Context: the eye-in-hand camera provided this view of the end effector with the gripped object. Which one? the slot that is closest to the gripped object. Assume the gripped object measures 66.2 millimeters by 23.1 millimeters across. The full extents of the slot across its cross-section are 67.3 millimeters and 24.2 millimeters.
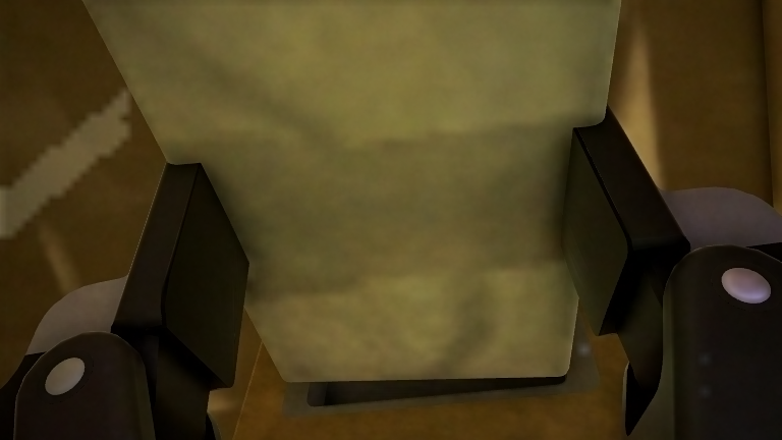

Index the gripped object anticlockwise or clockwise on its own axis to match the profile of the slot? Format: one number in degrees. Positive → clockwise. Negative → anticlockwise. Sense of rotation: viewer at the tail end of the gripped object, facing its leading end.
0
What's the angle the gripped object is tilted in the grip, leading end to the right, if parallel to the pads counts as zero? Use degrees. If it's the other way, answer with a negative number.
0
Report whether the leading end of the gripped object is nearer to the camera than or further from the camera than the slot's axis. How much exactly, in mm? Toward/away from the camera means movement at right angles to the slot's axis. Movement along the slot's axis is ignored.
4.2 mm nearer
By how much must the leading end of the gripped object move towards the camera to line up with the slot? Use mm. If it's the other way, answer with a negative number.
-4.2
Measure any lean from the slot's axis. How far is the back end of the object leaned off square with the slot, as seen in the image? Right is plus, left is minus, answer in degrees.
7°
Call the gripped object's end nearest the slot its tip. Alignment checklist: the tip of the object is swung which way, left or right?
left
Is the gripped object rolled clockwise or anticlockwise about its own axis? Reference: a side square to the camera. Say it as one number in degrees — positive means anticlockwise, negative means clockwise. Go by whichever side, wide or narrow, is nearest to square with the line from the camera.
-10
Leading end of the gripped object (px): [420, 342]
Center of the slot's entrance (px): [429, 354]
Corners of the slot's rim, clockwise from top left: [319, 331], [550, 301], [569, 383], [305, 407]
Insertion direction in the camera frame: [0.28, 0.72, 0.63]
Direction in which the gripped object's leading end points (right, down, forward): [0.15, 0.75, 0.64]
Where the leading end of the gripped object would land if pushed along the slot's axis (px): [431, 368]
